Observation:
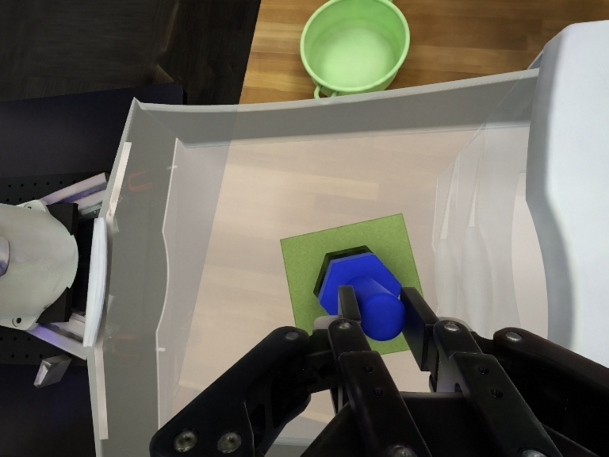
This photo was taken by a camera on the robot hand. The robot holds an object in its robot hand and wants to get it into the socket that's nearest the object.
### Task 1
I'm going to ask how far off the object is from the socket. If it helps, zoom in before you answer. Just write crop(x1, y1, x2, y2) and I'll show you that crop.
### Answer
crop(230, 170, 420, 360)
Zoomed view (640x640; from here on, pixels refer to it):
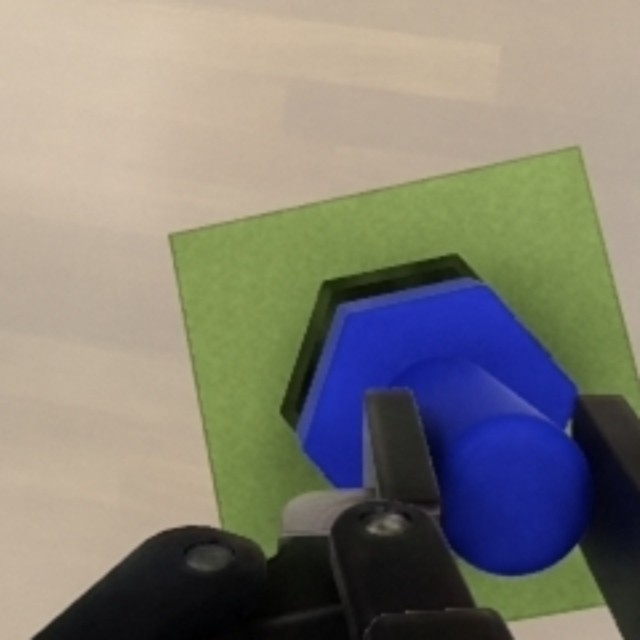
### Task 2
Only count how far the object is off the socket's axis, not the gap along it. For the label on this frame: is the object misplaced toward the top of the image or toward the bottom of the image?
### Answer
Bottom
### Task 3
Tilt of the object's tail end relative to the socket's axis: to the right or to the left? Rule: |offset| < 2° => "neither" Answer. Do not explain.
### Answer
right
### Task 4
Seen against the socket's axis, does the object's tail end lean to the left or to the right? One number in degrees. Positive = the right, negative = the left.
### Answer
12
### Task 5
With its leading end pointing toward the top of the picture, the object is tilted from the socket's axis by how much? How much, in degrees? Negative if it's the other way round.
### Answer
12
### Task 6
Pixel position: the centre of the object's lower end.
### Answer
(425, 403)
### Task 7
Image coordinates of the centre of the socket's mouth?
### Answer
(415, 386)
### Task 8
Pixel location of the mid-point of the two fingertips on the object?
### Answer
(490, 454)
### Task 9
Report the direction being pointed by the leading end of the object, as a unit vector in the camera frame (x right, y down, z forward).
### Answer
[-0.06, -0.05, 1.00]
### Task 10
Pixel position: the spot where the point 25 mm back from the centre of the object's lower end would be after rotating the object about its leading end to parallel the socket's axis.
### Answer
(426, 407)
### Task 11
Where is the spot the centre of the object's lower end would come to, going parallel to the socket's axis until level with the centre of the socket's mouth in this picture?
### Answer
(425, 402)
